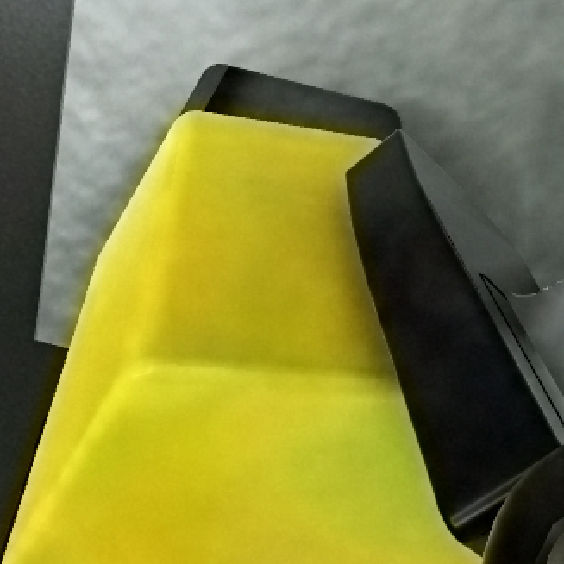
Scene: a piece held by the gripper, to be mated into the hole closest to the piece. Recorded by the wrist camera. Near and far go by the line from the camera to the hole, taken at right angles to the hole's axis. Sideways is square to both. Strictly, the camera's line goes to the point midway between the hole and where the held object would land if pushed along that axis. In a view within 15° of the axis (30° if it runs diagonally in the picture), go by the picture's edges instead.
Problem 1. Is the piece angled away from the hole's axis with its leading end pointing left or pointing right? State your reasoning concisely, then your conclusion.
Leading end at (262, 241)
30 mm back along its center line: (269, 438)
If it were straight, that would be at (191, 399)
The difference has a component of 88.0 px right
At about 11.08 px/mm, that's 88.0 / 11.08 = 7.9 mm
Its rear end leans asin(7.9 / 30) = 15° that way, so its leading end points left
Answer: left
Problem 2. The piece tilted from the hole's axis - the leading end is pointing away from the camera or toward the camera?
toward
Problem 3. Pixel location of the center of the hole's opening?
(277, 204)
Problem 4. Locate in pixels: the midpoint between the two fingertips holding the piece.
(277, 319)
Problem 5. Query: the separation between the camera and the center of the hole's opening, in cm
10.2 cm
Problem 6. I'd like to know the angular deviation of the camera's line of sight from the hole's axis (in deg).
27
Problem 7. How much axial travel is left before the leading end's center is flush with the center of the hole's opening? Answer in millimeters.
12.2 mm
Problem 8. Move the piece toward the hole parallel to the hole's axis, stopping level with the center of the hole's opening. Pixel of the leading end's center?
(279, 202)
